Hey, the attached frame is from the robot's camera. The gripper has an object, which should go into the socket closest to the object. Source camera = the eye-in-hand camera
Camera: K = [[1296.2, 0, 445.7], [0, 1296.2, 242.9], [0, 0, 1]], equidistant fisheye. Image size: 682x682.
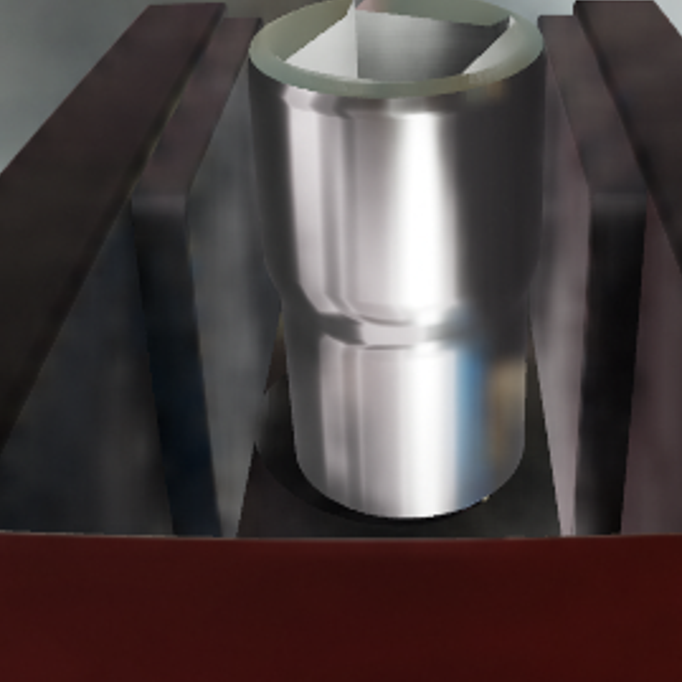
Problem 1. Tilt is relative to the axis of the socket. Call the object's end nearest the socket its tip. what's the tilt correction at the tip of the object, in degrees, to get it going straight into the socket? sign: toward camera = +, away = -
-3°

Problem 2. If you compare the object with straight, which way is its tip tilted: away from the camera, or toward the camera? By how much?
Toward the camera, 3 degrees

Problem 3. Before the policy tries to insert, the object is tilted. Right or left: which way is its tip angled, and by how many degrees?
Right, 8 degrees

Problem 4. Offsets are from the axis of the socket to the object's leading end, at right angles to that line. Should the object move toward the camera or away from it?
away

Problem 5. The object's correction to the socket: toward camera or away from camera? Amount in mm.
Away from camera, 5 mm.

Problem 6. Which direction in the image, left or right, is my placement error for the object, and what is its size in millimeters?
Right, 2 mm

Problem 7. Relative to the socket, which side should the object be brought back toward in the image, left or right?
Left

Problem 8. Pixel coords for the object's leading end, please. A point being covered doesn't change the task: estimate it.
[409, 448]

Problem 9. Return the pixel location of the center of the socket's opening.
[384, 432]

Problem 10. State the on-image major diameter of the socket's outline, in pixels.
261

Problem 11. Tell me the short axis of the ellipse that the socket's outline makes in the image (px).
172

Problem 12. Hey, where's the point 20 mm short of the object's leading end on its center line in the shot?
[402, 249]

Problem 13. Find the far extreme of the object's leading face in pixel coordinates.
[419, 382]

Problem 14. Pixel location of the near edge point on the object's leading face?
[399, 524]

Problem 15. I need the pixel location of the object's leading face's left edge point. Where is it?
[297, 444]

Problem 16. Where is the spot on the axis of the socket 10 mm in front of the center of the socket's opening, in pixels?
[395, 346]

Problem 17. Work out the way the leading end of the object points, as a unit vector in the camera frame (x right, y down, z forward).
[0.01, 0.87, 0.49]

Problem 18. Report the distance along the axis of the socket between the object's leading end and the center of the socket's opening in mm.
3 mm

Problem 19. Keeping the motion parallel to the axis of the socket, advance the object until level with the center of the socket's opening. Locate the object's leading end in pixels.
[406, 474]

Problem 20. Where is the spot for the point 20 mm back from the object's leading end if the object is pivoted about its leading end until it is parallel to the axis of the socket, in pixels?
[438, 259]
